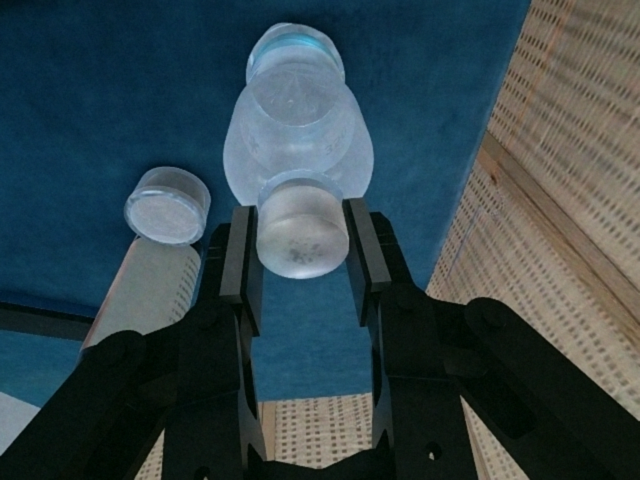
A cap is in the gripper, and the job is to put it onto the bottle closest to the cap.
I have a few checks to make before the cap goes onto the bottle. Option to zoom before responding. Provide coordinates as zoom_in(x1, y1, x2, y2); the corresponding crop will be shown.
zoom_in(220, 140, 370, 290)
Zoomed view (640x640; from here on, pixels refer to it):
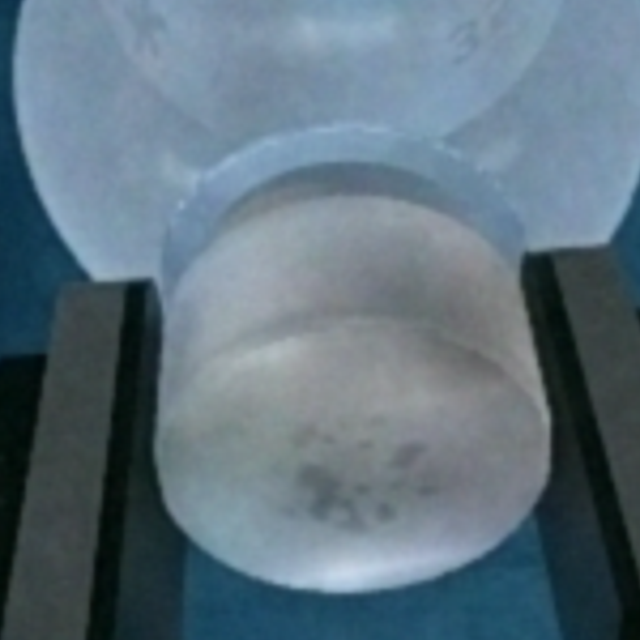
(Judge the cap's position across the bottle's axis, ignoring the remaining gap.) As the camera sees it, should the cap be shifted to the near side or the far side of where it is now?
the near side
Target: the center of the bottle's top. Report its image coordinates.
(348, 287)
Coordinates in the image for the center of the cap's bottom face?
(347, 342)
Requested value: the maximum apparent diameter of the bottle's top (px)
373 px
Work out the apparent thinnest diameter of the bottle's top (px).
288 px
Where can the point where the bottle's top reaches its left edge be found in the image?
(160, 294)
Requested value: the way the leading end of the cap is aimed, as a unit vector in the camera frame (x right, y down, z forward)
[-0.09, -0.72, 0.69]
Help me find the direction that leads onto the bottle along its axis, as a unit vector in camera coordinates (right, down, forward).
[-0.07, -0.71, 0.70]
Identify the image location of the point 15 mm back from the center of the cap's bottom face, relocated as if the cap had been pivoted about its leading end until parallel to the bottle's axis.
(353, 476)
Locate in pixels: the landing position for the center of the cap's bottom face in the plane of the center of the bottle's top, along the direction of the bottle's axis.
(346, 306)
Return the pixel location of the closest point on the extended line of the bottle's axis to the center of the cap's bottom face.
(349, 323)
